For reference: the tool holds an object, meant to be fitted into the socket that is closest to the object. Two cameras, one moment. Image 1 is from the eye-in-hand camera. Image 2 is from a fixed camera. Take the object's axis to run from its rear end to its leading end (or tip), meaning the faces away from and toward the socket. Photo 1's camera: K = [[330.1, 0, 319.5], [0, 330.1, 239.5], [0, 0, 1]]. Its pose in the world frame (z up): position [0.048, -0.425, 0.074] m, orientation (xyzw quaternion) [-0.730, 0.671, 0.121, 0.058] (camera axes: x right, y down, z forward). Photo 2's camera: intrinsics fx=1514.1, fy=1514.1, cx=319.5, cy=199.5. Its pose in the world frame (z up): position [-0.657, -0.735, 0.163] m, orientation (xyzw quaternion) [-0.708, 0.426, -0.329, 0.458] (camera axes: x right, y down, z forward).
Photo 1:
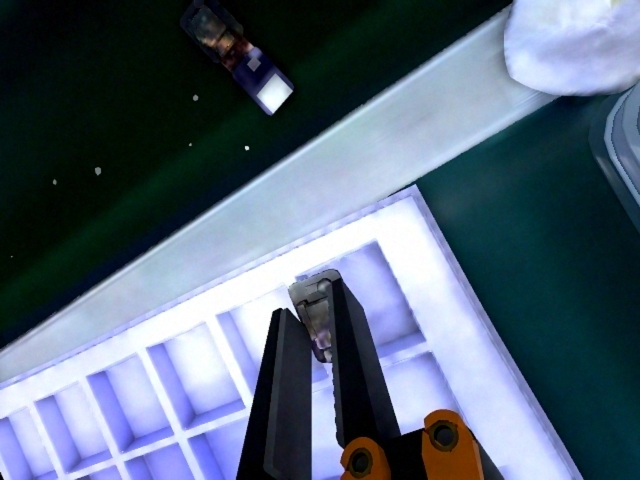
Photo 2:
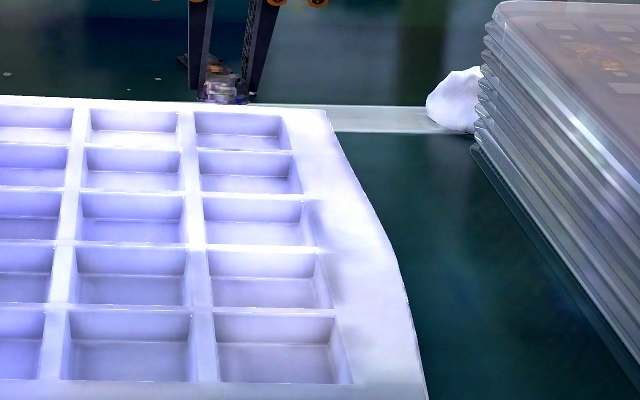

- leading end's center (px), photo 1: (328, 316)
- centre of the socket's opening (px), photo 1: (357, 307)
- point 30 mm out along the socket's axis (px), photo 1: (347, 327)
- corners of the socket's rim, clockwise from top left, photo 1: (294, 276), (376, 237), (427, 340), (340, 373)
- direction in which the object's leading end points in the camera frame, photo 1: [0.23, -0.10, 0.97]
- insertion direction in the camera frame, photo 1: [0.25, -0.08, 0.96]
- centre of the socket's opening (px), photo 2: (241, 129)
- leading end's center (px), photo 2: (223, 90)
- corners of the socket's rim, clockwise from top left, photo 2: (192, 110), (282, 114), (291, 149), (196, 146)
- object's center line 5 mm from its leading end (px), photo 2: (224, 81)
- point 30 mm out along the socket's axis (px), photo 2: (244, 73)
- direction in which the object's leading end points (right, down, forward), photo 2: [-0.09, 0.92, 0.39]
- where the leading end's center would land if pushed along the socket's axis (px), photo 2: (221, 125)
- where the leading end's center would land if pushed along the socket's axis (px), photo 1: (336, 305)

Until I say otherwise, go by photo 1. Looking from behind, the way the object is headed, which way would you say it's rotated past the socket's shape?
Clockwise.

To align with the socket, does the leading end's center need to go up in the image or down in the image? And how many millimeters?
0.3 mm down

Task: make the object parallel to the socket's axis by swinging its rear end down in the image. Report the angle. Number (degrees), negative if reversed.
-0.9

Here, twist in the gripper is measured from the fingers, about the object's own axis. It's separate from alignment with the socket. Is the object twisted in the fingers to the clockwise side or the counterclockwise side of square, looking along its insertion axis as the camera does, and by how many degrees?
the clockwise side, 5.3 degrees

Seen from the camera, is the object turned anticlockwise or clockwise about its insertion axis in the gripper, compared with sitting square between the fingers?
Clockwise

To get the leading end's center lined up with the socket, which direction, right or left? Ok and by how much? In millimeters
11.0 mm right

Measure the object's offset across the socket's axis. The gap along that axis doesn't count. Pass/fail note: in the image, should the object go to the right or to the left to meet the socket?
To the right

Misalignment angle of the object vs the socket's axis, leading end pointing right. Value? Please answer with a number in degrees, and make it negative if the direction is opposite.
-1.2
